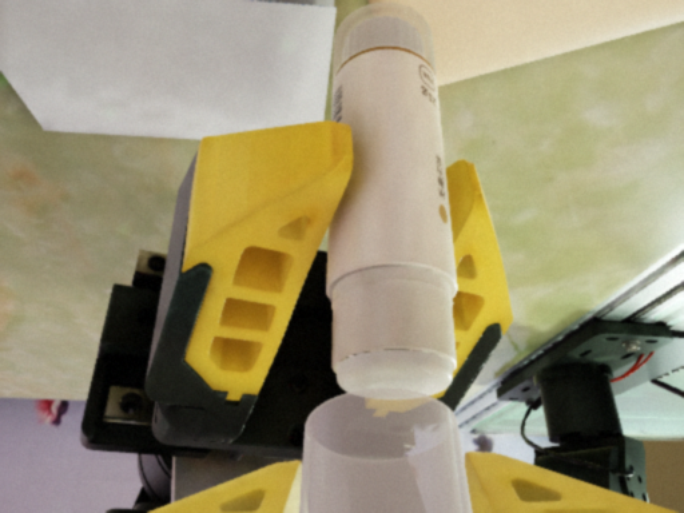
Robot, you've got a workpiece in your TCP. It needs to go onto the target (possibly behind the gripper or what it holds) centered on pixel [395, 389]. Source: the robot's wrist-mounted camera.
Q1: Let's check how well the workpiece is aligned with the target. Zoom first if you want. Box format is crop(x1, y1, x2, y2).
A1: crop(260, 243, 530, 513)
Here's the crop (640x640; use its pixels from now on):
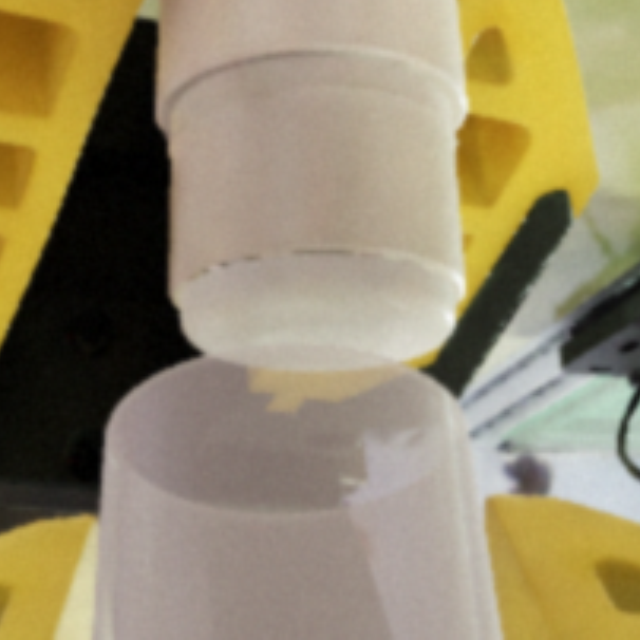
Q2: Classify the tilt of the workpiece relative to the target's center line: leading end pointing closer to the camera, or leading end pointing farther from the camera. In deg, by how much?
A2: 15° farther
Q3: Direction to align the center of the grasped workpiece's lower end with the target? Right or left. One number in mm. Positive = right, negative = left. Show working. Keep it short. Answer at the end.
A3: Leading end at (285, 438), target at (320, 345)
Gap along the axis ≈ 7.2 mm
Pushed straight on, it lands at (281, 337)
Its miss has a component of 38.9 px left
Scale that way ≈ 13.55 px/mm
Offset = 38.9 / 13.55 = 2.9 mm
Answer: 2.9
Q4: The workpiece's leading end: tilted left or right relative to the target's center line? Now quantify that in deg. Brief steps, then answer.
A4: Leading end at (285, 438)
10 mm back along its center line: (292, 580)
If it were straight, that would be at (291, 591)
The difference has a component of 1.7 px right
At about 15.17 px/mm, that's 1.7 / 15.17 = 0.1 mm
Its back end leans asin(0.1 / 10) = 1° that way, so its leading end points left
Answer: 1° left
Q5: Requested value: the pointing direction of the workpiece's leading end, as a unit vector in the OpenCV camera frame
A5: [0.00, -0.71, 0.70]
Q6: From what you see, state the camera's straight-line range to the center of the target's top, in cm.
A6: 10.2 cm
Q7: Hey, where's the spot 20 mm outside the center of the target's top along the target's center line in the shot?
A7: (336, 639)
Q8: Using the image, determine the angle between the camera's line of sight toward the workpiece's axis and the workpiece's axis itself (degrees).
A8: 62
